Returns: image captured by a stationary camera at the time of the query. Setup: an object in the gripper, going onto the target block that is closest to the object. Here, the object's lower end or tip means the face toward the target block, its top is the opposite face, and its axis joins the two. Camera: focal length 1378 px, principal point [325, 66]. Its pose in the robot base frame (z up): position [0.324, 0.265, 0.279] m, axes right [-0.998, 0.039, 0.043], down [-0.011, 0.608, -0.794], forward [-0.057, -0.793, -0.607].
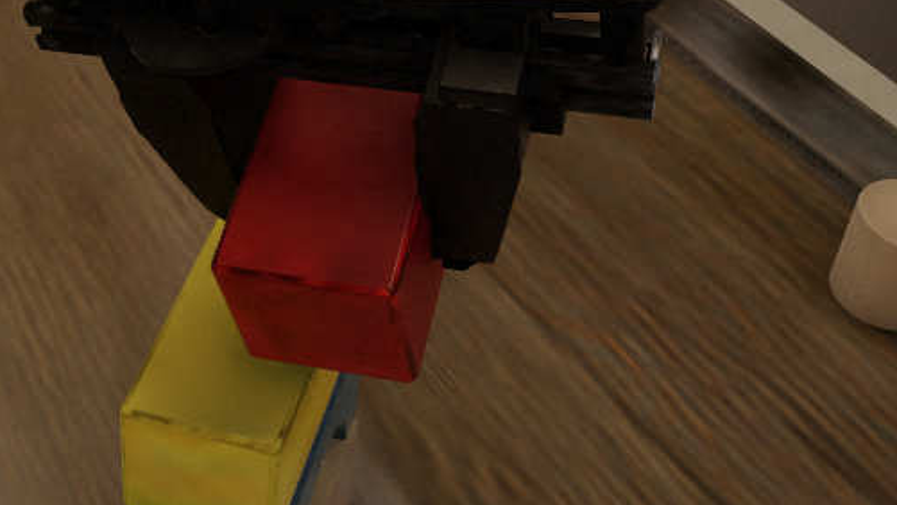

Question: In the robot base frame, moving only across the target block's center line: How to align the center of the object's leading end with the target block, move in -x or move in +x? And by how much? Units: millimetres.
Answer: +x, 22 mm
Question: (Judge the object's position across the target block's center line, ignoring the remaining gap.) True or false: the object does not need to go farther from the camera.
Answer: True
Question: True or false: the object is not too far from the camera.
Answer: False
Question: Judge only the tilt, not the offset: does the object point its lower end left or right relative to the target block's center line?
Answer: right
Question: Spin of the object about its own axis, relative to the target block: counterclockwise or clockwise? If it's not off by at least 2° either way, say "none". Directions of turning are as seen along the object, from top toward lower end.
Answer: none
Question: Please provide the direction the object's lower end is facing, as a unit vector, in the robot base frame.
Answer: [-0.21, -0.22, -0.95]
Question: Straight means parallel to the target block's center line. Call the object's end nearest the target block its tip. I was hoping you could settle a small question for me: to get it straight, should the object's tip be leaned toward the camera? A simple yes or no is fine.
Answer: Yes
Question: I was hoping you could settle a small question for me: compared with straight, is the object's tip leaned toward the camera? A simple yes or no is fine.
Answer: No
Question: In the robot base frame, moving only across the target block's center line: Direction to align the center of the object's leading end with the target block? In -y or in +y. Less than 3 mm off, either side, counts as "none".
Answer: +y
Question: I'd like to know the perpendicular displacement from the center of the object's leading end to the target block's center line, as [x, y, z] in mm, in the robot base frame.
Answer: [21.7, 7.6, 0.0]
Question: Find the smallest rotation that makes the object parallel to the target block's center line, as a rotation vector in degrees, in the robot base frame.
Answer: [13, -12, 0]
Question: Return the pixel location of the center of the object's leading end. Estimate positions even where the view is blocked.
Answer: [373, 222]
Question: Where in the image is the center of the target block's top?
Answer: [254, 305]
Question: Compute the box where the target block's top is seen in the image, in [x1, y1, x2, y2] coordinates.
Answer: [114, 182, 374, 456]
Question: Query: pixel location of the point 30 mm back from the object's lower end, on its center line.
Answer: [348, 127]
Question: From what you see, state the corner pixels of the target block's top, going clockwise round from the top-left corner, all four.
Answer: [232, 182], [374, 216], [281, 456], [114, 410]
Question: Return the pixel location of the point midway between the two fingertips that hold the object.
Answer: [366, 192]
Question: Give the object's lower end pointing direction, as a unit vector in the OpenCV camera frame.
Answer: [0.16, 0.62, 0.77]
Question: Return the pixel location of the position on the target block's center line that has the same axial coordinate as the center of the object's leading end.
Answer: [255, 251]
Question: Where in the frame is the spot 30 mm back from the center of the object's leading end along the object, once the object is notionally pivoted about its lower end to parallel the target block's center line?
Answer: [384, 96]
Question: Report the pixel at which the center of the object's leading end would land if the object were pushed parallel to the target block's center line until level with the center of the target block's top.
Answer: [368, 276]
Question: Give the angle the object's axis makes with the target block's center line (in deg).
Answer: 18°
